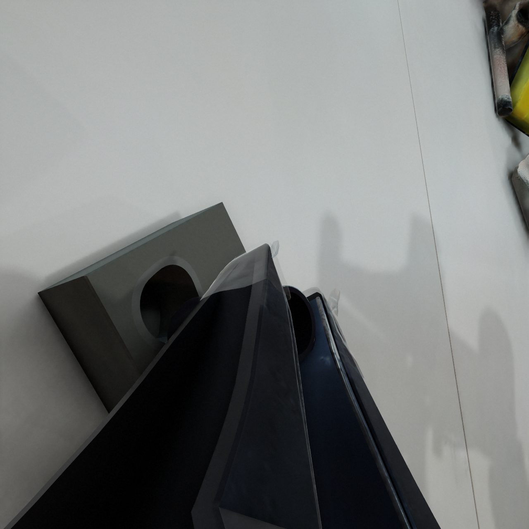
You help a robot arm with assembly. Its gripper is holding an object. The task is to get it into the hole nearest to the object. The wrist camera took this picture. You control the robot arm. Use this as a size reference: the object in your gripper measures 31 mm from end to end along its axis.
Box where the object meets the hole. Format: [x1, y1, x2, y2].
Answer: [100, 250, 350, 500]
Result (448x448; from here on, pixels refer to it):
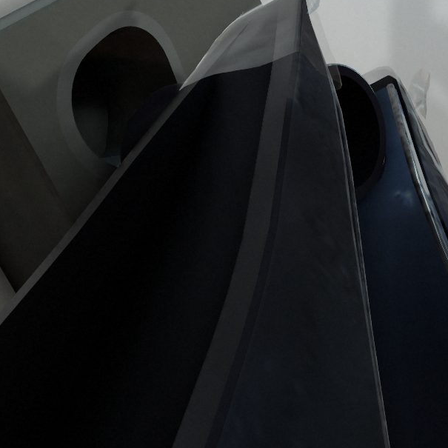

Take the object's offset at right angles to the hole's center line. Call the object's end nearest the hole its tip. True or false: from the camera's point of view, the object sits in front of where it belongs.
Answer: True

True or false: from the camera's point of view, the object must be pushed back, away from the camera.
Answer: True

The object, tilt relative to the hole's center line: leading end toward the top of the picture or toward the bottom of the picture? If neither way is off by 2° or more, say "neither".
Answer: neither
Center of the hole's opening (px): (131, 96)
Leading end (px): (166, 149)
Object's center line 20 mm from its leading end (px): (275, 134)
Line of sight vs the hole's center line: 36.8°
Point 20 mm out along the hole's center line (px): (229, 74)
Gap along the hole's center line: 6.8 mm
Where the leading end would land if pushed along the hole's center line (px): (135, 153)
